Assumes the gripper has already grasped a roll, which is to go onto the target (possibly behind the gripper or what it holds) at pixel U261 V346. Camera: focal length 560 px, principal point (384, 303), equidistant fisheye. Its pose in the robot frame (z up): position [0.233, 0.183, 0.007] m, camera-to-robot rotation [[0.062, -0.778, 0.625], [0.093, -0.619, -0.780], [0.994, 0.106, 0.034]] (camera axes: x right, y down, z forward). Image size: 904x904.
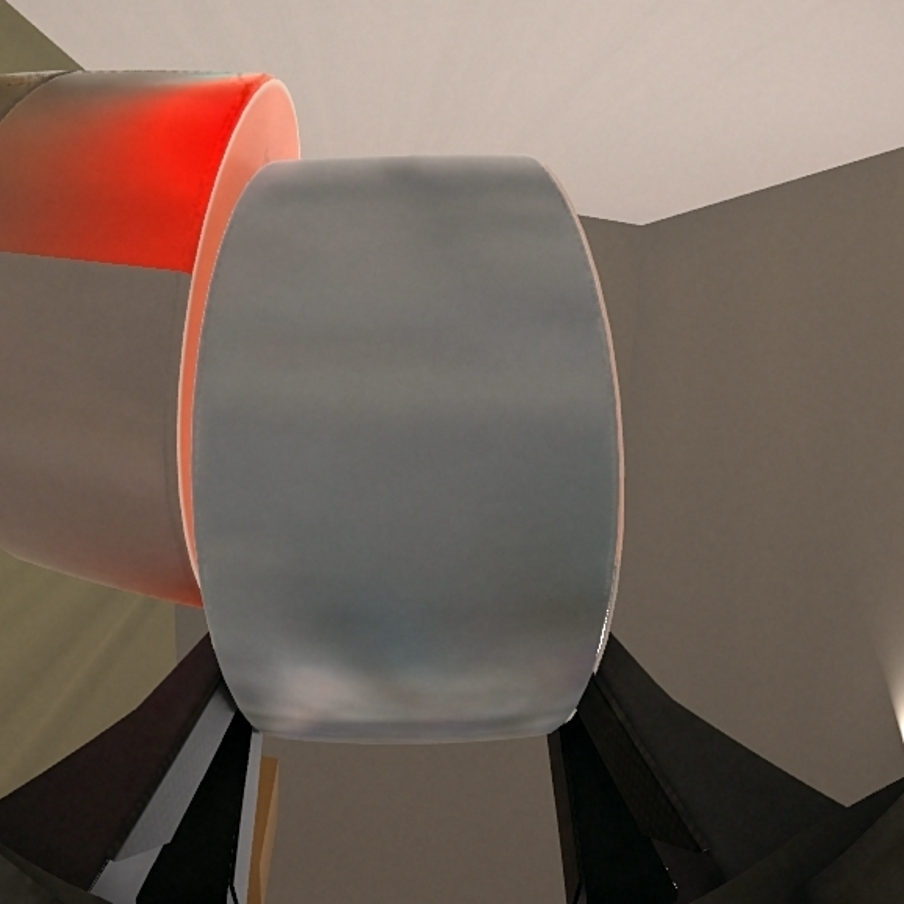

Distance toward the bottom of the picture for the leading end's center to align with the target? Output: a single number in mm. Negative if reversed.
-24
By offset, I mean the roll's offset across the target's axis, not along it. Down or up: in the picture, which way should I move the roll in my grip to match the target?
up
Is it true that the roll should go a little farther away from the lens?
Yes
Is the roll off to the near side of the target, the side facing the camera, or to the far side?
near
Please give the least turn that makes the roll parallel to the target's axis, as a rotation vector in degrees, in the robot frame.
[8, -3, 0]
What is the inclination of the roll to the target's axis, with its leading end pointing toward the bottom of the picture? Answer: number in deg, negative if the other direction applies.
7
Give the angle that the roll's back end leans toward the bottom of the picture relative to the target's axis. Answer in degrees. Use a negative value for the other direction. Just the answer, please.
-7
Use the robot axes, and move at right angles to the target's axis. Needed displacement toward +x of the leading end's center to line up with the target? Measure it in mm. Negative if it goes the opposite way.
25
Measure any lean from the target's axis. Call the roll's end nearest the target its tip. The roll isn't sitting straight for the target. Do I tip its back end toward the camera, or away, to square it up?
Away
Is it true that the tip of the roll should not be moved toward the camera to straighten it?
No
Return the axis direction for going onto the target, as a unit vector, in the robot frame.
[0.00, 0.00, -1.00]
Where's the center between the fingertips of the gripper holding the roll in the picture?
(405, 622)
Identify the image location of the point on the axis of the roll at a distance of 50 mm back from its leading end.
(512, 445)
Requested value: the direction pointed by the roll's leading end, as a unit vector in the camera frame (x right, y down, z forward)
[-1.00, 0.02, 0.04]
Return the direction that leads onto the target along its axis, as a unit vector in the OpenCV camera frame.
[-0.99, -0.11, -0.03]
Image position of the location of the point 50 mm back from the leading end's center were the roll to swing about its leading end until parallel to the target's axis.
(507, 468)
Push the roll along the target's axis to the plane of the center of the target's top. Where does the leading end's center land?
(243, 443)
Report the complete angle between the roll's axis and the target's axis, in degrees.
9°
